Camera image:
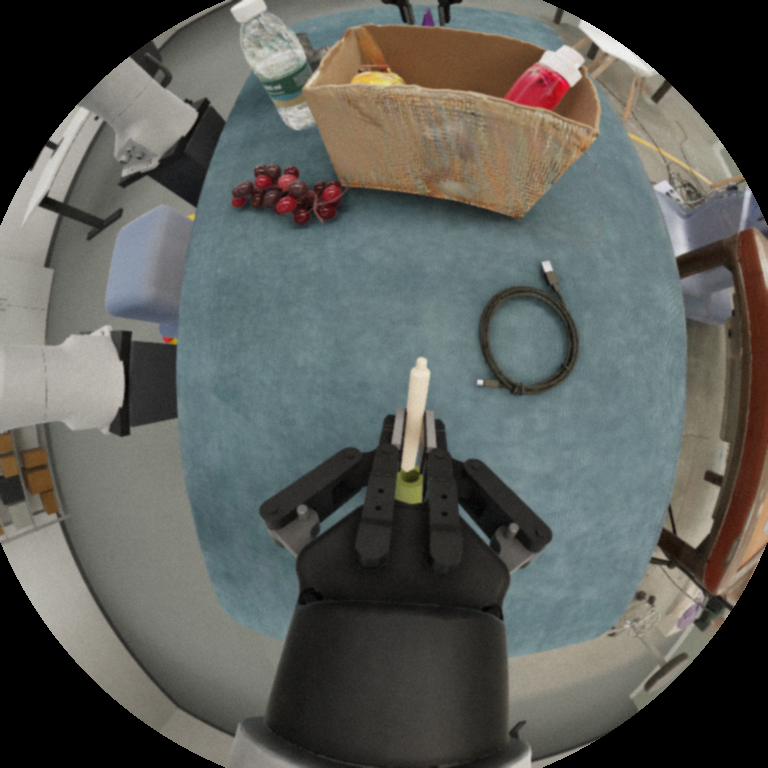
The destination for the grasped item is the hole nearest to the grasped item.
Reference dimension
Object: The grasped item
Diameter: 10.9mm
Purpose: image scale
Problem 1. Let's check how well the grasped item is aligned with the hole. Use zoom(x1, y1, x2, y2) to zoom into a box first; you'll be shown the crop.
zoom(360, 420, 460, 520)
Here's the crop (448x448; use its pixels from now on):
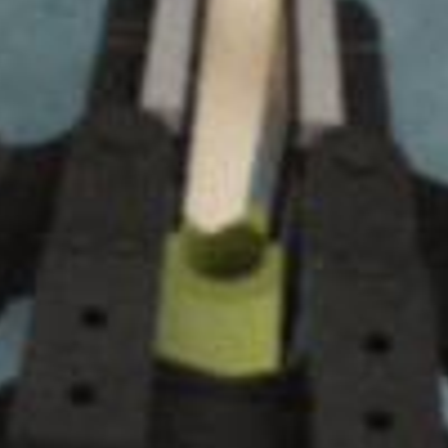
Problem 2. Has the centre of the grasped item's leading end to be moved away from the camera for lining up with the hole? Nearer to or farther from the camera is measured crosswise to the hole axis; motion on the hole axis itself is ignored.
yes
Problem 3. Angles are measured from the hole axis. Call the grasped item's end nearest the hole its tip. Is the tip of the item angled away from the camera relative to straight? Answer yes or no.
yes
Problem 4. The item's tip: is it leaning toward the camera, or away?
away
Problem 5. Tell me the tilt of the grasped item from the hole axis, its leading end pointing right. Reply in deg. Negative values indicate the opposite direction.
-4.3
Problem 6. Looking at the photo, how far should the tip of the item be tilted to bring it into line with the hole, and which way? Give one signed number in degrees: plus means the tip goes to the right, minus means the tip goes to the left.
4.3°
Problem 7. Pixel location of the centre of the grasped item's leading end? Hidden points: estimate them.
(209, 225)
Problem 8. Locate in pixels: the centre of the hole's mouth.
(224, 249)
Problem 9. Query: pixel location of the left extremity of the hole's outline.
(181, 248)
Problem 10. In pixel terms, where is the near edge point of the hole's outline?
(223, 281)
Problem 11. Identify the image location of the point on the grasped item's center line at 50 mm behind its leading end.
(239, 20)
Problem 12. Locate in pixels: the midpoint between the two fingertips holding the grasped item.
(239, 32)
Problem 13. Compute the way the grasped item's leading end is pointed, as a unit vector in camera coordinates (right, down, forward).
[-0.03, 0.80, 0.60]
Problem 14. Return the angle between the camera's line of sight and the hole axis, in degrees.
42.2°
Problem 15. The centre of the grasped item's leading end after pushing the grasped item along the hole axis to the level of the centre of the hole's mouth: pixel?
(207, 262)
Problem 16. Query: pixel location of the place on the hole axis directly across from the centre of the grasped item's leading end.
(226, 211)
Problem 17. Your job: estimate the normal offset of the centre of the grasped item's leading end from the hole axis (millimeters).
4.4 mm
